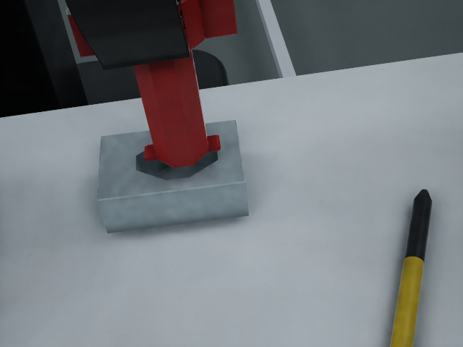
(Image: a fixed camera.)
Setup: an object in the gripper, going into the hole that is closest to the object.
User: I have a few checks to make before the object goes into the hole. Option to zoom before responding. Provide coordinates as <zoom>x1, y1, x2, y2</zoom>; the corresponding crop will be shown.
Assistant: <zoom>110, 20, 290, 200</zoom>
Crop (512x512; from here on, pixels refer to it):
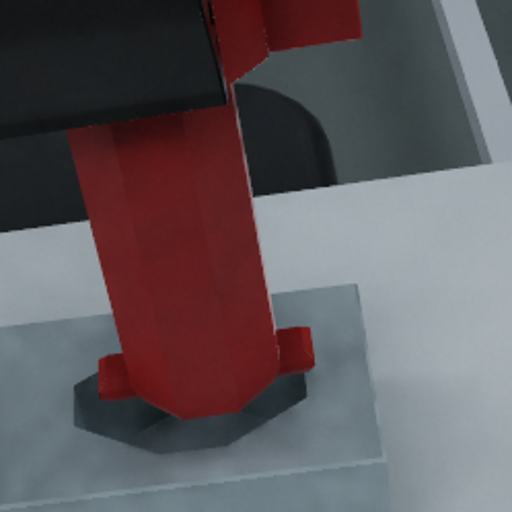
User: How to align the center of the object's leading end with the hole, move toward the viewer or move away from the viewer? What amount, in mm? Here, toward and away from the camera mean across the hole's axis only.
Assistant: 2.1 mm away
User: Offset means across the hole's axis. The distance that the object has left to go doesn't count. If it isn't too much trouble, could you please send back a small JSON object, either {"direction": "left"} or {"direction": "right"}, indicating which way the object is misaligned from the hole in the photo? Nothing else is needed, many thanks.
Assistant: {"direction": "right"}
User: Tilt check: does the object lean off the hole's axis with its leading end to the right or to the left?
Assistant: Right
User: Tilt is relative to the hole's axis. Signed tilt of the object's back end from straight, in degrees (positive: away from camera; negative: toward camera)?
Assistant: +4°
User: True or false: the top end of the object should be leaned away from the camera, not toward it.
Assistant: False
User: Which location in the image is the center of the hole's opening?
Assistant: (189, 391)
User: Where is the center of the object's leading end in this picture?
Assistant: (208, 374)
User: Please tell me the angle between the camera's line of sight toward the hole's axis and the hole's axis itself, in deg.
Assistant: 47
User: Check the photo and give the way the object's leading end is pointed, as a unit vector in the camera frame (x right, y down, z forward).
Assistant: [0.11, 0.73, 0.67]
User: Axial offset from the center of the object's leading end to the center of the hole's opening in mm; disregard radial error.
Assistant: 4.3 mm
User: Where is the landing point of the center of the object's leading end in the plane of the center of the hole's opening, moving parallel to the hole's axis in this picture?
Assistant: (212, 397)
